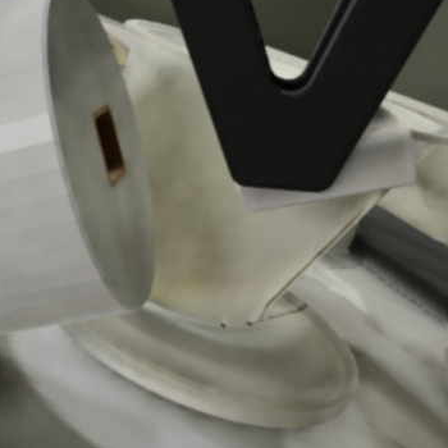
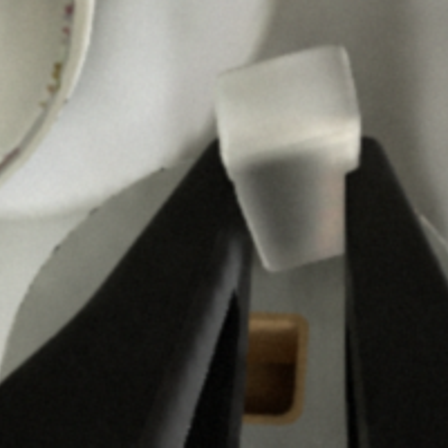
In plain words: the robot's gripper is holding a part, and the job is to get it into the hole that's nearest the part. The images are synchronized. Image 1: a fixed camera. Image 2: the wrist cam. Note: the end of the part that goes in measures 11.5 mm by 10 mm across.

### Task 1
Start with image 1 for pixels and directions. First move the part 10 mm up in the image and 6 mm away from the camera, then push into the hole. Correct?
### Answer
No. Twist the part 12.7° clockwise, as seen from its tail end. Then make that move, and push it straight in.
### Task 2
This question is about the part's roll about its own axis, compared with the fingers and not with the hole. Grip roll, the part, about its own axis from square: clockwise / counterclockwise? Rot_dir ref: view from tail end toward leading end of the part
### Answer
Counterclockwise
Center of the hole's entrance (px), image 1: (110, 144)
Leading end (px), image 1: (231, 176)
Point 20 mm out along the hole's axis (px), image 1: (220, 118)
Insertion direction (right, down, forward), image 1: [-0.95, 0.21, 0.23]
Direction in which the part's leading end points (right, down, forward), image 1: [-0.95, 0.21, 0.22]
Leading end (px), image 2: (300, 228)
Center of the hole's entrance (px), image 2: (242, 366)
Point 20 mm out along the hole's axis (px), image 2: (221, 305)
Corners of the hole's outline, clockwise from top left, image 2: (194, 318), (299, 321), (293, 417), (182, 413)
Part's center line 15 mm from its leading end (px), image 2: (290, 161)
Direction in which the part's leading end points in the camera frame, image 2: [0.06, 0.57, 0.82]
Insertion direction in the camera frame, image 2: [0.05, 0.57, 0.82]
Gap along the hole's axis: 20 mm
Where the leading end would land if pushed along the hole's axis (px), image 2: (311, 298)
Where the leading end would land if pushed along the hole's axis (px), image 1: (114, 201)
